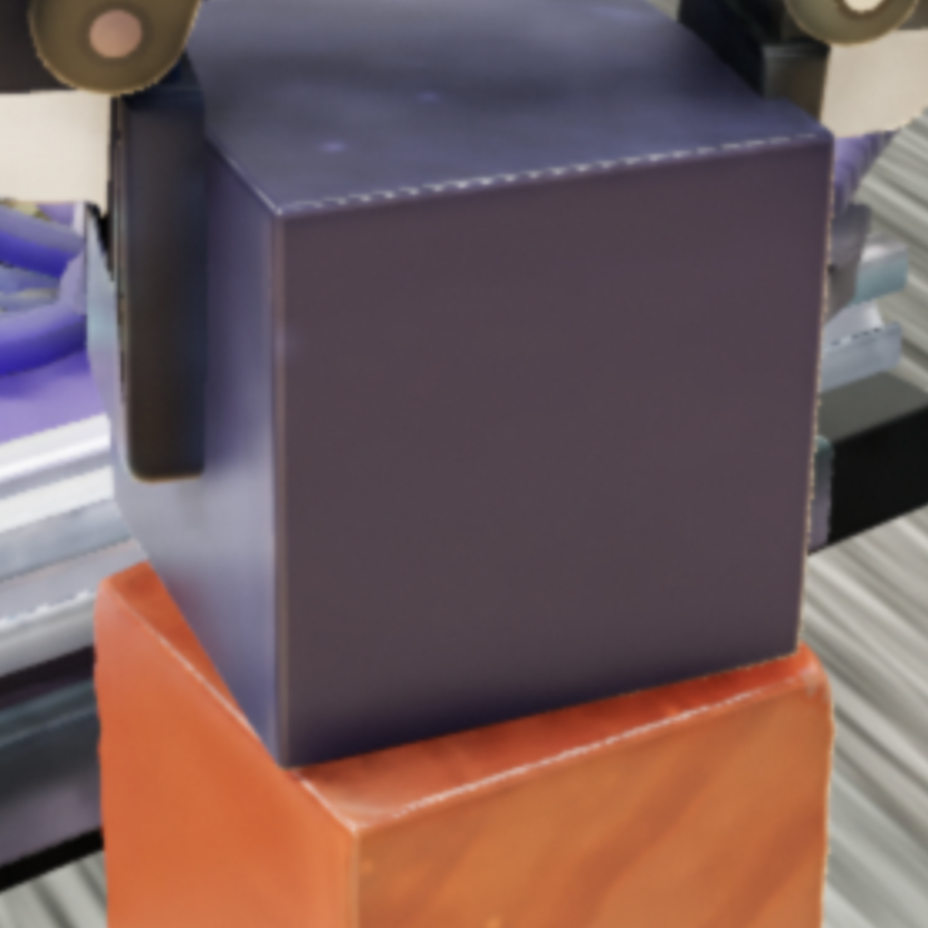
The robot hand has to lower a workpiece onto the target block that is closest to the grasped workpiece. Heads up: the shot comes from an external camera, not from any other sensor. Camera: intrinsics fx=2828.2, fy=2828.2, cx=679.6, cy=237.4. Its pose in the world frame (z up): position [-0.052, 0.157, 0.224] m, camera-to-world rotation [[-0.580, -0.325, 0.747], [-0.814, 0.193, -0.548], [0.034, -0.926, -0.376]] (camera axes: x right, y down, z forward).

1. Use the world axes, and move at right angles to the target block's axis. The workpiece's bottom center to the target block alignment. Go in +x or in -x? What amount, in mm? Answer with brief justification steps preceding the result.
Move right ≈ 1.2 mm, along [-0.52, -0.85, 0.00]
Move away from the camera ≈ -5.0 mm, along [0.85, -0.52, 0.00]
x: 1.2 × -0.52 + -5.0 × 0.85 = -4.9 mm
Final answer: 4.9 mm -x
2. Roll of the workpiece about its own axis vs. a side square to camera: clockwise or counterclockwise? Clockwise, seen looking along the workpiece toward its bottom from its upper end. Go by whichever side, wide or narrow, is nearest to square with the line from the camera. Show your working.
Across its bottom, its midline runs from (187, 631) to (680, 532)
Square to the camera, that would run from (176, 578) to (707, 582)
So it's rolled about 23° counterclockwise
Final answer: counterclockwise
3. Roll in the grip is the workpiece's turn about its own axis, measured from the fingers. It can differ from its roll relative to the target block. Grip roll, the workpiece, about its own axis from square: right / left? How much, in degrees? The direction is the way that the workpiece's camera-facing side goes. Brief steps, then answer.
Across its bottom, its midline runs from (187, 631) to (680, 532)
Square in the fingers, that would run from (179, 614) to (693, 547)
So it's rolled about 7° right
Final answer: 7° right
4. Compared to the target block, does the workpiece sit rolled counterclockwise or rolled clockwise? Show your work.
Across its bottom, its midline runs from (187, 631) to (680, 532)
Matched to the target block, that would run from (204, 652) to (660, 514)
So it's rolled about 9° clockwise
Final answer: clockwise
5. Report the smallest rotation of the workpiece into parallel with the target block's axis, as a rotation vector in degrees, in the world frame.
[0, 1, 0]
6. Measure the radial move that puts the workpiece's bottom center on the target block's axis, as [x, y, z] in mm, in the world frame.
[-4.9, 1.6, 0.0]
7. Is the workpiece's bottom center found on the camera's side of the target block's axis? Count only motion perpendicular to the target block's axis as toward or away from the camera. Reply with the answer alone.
no
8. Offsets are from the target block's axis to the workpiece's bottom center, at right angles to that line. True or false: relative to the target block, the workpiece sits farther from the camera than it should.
True
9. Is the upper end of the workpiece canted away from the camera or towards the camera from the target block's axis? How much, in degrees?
1° towards
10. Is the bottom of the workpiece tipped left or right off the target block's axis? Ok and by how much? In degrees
1° left
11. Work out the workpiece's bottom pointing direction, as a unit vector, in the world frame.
[0.02, 0.00, -1.00]
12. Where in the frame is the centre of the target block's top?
(457, 615)
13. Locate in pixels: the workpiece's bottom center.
(443, 580)
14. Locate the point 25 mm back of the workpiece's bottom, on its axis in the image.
(448, 336)
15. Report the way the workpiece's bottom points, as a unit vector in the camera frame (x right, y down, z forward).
[-0.05, 0.92, 0.39]
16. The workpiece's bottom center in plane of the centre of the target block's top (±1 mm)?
yes
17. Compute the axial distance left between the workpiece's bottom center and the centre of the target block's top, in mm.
0.9
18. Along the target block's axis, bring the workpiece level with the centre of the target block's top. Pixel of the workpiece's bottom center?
(443, 588)
